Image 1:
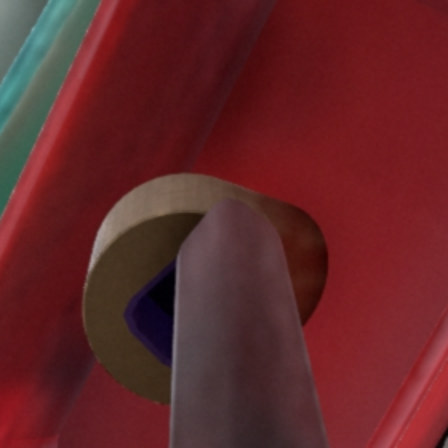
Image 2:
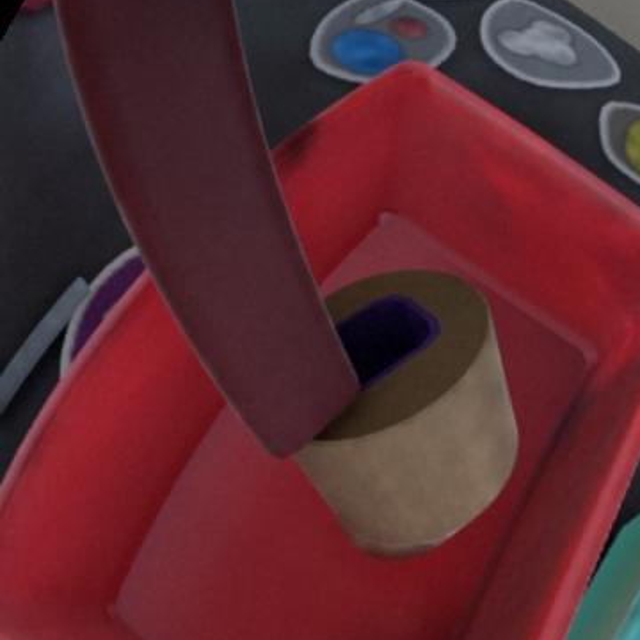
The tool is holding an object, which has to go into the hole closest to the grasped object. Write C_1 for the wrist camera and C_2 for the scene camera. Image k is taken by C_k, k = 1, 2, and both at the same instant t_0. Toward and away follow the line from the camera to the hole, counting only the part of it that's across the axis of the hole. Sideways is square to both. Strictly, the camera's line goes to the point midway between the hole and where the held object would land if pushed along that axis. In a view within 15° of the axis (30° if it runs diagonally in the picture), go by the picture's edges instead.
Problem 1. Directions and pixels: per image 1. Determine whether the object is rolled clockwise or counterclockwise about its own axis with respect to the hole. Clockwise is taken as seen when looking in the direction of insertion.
counterclockwise
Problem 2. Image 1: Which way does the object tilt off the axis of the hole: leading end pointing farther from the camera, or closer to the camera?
farther
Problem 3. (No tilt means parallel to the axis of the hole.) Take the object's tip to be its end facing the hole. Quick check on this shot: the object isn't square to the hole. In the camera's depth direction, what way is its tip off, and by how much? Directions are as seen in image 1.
Away from the camera, 2°
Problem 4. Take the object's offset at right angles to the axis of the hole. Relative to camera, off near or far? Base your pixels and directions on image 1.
Near
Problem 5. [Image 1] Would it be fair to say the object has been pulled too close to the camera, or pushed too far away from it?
pulled
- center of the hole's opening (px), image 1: (186, 312)
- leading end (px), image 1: (229, 250)
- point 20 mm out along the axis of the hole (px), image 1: (185, 353)
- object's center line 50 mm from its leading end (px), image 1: (237, 347)
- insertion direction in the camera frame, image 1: [0.02, -0.45, 0.89]
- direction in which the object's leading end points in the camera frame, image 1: [0.02, -0.42, 0.91]
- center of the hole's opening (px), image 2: (369, 341)
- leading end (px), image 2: (300, 402)
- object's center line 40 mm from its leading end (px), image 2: (172, 124)
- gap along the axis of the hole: 1 mm
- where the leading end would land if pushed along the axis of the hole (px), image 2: (302, 405)
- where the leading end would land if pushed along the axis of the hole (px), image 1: (228, 248)
